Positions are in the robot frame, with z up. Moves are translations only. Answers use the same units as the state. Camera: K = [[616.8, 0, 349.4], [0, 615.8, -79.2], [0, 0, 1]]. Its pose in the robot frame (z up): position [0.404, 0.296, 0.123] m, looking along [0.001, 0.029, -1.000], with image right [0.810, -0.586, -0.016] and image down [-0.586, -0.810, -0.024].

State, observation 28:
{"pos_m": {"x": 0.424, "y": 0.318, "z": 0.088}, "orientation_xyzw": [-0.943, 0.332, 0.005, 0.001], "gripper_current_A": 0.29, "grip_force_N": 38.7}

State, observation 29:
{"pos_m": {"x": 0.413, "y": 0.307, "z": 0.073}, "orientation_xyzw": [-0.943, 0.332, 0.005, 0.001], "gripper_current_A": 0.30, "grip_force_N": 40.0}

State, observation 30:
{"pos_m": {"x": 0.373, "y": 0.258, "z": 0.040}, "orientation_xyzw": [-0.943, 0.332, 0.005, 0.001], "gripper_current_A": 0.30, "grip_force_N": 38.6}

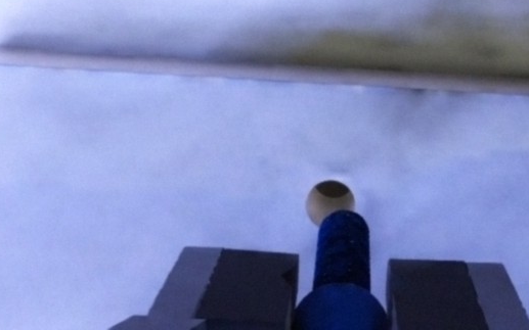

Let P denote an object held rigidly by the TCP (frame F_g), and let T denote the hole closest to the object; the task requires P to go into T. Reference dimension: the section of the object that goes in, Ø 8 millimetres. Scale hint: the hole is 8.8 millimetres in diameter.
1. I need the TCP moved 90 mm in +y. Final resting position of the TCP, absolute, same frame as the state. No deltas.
{"x": 0.373, "y": 0.348, "z": 0.040}
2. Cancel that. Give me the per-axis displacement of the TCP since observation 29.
{"x": -0.040, "y": -0.049, "z": -0.033}
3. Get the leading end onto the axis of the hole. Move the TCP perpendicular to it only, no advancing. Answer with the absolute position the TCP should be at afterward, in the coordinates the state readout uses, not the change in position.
{"x": 0.369, "y": 0.258, "z": 0.040}
